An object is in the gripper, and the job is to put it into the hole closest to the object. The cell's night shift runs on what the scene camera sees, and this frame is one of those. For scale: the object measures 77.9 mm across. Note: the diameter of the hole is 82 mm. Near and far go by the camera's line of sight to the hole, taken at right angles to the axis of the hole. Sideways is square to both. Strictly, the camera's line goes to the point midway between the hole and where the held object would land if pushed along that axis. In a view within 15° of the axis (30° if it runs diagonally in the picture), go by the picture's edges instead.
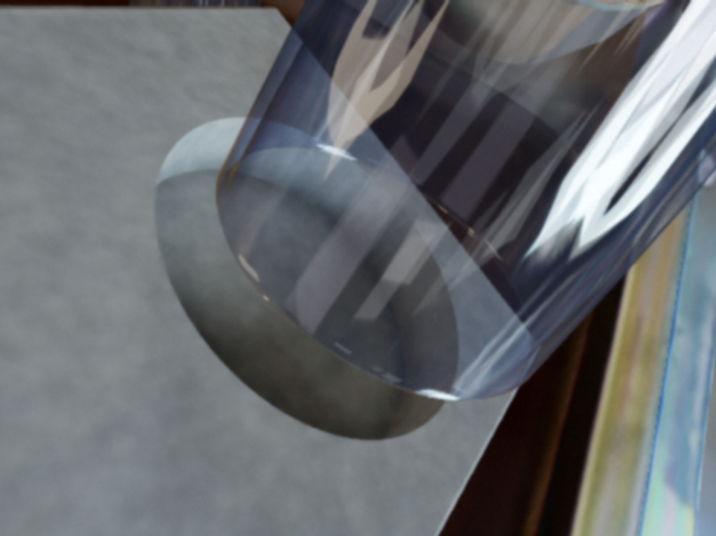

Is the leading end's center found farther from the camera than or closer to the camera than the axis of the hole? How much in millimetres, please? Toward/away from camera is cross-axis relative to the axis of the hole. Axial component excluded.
Farther, 2.7 mm
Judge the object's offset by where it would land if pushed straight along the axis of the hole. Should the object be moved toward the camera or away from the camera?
toward the camera
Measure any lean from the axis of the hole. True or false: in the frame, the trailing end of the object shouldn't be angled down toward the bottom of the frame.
False
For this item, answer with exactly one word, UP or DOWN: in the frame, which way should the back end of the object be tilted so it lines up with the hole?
DOWN
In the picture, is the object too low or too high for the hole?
It's too low in the picture.
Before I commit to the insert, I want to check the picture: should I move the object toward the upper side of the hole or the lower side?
Move it toward the upper side in the picture.
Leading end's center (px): [386, 255]
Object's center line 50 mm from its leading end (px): [531, 44]
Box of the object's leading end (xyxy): [213, 145, 533, 403]
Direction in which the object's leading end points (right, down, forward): [-0.46, 0.68, 0.57]
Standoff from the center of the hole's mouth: 11.1 mm
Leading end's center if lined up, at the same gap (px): [361, 235]
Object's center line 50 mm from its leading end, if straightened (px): [583, 97]
